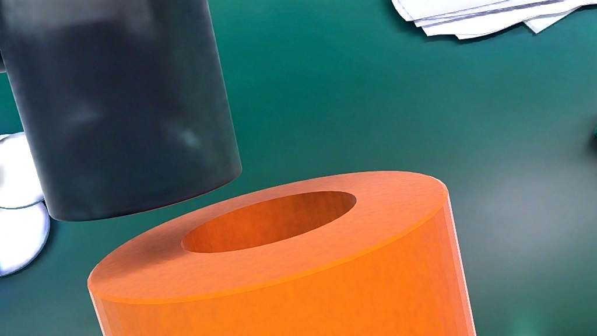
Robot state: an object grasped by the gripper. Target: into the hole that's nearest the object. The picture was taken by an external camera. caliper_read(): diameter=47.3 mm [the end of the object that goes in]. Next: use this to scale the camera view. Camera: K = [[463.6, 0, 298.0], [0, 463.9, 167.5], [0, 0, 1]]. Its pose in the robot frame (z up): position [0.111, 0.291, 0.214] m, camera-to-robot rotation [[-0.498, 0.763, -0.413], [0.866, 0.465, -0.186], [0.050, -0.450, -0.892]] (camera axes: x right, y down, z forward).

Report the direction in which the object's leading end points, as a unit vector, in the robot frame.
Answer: [0.57, 0.56, -0.60]

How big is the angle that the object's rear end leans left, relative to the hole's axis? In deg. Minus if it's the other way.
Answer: -2.6

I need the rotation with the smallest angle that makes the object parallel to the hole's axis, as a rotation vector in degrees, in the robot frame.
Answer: [4, -2, 2]

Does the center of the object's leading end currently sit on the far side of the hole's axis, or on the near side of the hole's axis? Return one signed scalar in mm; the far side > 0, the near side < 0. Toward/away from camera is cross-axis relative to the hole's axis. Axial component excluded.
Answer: -11

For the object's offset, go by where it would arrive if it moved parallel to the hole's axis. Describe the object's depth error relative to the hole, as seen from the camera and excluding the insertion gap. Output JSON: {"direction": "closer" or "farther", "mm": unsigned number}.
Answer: {"direction": "closer", "mm": 11}

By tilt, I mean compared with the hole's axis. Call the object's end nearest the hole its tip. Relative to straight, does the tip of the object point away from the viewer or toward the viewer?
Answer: away

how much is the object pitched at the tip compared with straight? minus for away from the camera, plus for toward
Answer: -3.9°
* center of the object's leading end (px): [152, 192]
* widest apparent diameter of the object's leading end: 196 px
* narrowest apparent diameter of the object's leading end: 36 px
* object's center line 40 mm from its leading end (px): [112, 33]
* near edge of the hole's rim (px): [286, 239]
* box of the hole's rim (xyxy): [180, 191, 356, 253]
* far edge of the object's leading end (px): [157, 176]
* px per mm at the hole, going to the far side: 0.9
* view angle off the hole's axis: 76.7°
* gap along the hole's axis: 17 mm
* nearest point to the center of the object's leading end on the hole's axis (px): [254, 161]
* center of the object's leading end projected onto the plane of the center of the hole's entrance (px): [170, 256]
